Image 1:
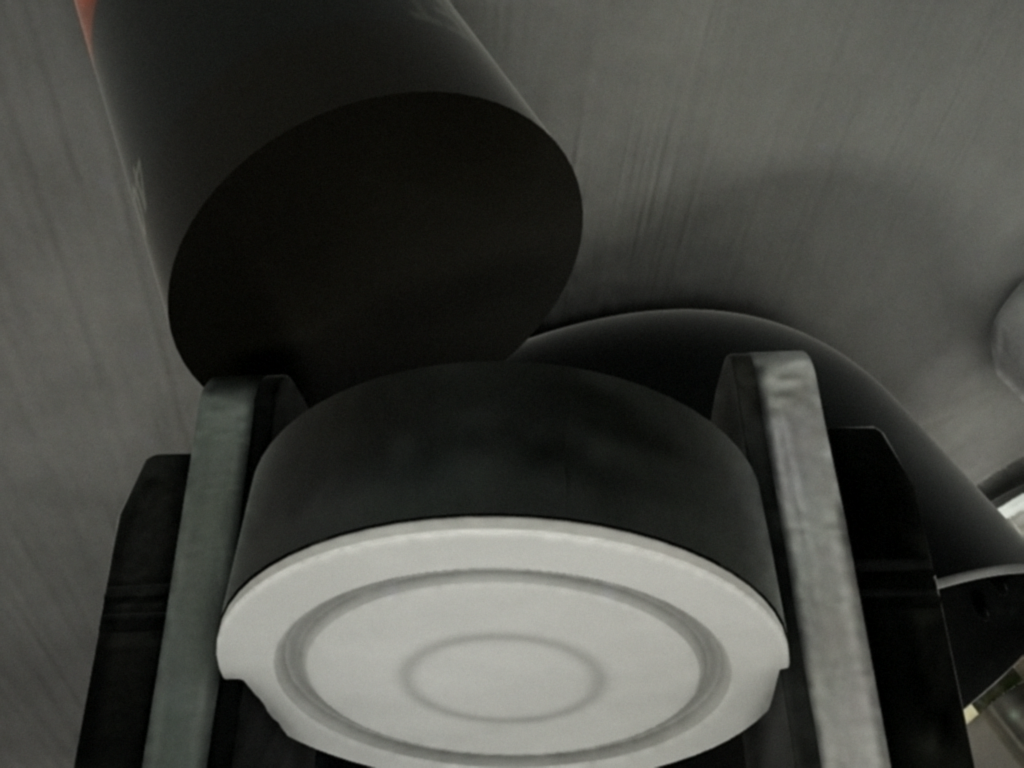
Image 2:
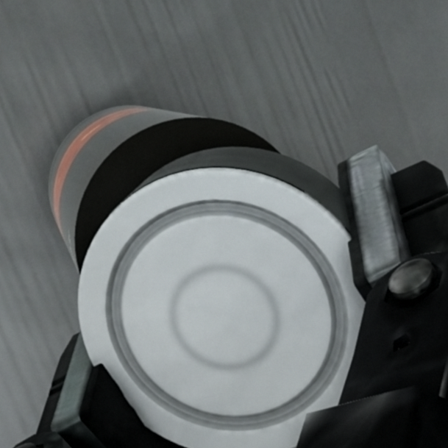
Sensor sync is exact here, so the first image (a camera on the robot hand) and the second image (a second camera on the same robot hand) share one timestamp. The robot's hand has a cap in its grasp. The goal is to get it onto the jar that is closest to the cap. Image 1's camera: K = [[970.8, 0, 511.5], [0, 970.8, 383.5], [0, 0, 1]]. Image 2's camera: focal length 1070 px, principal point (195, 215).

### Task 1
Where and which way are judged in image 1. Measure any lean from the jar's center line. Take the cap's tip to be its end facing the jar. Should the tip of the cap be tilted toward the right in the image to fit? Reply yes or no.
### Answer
no

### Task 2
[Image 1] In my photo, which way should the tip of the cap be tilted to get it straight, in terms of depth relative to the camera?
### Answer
Toward the camera

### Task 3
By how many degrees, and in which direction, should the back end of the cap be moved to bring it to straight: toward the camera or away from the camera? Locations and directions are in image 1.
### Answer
9°, away from the camera

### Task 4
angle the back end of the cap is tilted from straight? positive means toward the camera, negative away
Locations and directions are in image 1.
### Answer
+9°

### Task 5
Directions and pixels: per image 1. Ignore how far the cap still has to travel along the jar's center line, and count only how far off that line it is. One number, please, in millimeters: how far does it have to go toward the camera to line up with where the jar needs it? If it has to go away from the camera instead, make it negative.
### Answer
+3.1 mm

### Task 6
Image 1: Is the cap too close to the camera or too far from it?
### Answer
Too far
